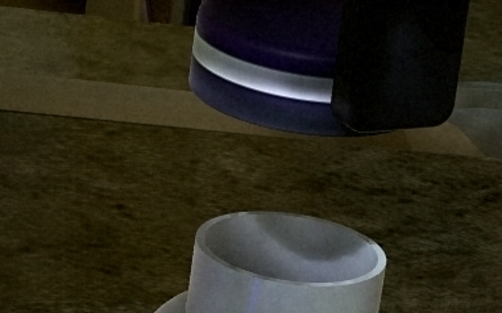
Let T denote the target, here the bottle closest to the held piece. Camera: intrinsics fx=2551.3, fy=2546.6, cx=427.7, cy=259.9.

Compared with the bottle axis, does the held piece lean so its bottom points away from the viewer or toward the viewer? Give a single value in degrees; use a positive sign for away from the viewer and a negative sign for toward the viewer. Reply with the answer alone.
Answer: 0

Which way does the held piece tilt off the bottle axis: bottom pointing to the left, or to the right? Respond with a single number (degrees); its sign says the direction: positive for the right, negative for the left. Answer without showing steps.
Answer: 0

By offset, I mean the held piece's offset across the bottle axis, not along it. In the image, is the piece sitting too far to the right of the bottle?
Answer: No

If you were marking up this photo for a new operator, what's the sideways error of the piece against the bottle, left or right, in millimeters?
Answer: Left, 1.6 mm

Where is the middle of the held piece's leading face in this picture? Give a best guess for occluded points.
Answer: [304, 97]

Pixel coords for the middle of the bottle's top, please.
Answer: [291, 247]

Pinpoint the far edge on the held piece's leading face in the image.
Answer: [309, 62]

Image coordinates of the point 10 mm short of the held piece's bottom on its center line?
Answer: [311, 42]

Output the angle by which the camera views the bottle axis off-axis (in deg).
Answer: 68°

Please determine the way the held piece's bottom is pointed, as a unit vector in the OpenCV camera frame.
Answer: [-0.15, 0.92, 0.37]

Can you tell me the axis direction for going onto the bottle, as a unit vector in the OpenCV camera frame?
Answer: [-0.15, 0.92, 0.36]

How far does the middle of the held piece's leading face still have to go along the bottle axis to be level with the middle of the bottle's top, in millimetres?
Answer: 28.4 mm

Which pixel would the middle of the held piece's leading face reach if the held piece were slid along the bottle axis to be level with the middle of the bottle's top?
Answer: [282, 248]
